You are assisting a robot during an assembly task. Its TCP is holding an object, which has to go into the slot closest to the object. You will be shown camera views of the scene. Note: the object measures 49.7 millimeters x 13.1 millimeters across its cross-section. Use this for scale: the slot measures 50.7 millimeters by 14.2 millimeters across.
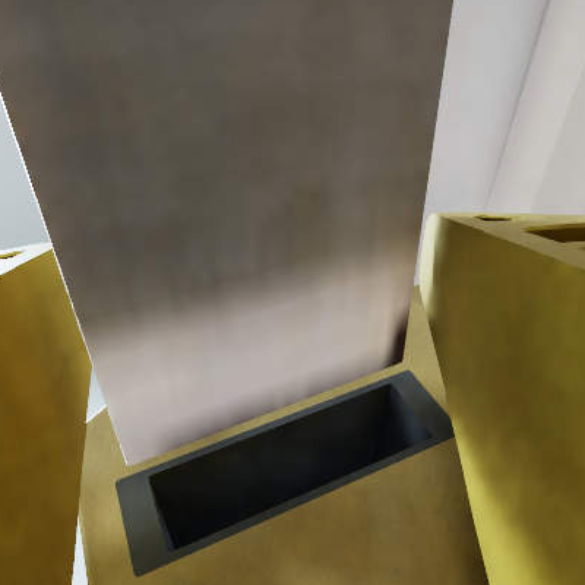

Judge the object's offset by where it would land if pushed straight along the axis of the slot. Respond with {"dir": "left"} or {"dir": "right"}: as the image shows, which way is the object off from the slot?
{"dir": "left"}

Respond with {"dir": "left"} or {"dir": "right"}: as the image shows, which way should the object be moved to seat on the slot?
{"dir": "right"}

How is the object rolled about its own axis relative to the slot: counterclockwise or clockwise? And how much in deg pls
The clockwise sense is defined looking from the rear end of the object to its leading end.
1° counterclockwise

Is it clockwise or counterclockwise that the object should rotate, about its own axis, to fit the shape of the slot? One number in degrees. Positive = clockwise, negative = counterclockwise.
1

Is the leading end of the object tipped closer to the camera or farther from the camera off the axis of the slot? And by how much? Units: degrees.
6° closer

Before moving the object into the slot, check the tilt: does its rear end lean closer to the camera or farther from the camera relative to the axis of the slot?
Farther

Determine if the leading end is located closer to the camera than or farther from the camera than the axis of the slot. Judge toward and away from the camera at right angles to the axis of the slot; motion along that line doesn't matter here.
Farther

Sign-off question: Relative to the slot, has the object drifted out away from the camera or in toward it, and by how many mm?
Out away from the camera, 6.3 mm

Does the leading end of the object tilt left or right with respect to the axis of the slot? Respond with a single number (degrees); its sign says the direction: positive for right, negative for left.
1
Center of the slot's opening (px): [294, 456]
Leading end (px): [263, 385]
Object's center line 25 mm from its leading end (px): [253, 261]
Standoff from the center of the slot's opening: 12.5 mm
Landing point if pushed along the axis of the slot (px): [265, 427]
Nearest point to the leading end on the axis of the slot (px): [295, 415]
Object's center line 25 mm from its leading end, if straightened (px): [257, 272]
